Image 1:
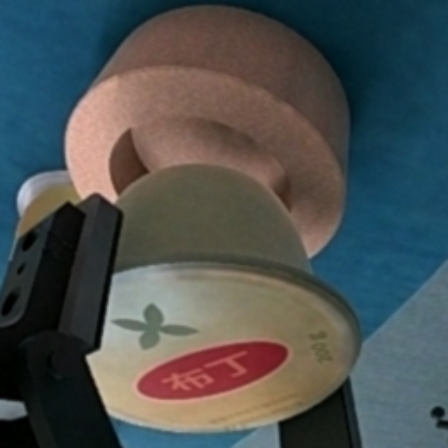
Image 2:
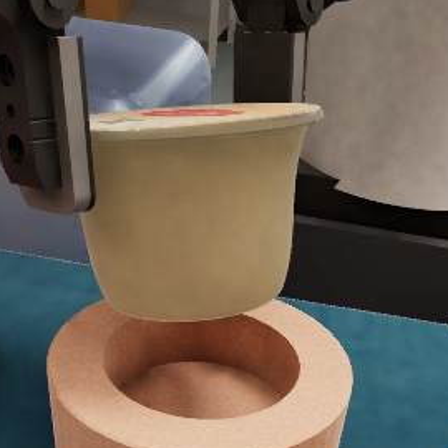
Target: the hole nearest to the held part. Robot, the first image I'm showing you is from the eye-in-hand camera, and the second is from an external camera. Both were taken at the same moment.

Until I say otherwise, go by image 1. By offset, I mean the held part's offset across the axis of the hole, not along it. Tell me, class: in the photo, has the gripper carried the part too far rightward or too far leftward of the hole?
It has carried it too far rightward.

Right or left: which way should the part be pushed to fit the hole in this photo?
It should be pushed to the left.

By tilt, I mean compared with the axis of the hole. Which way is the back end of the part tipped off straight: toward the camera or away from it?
The back end is tipped toward the camera.

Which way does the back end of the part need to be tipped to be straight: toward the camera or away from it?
The back end needs to be tipped away from the camera.

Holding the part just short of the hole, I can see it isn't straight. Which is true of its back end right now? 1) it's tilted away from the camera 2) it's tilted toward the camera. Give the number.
2

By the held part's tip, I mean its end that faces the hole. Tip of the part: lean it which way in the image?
Right

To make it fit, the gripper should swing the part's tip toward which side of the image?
Right

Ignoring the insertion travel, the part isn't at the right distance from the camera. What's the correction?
Move it farther from the camera.
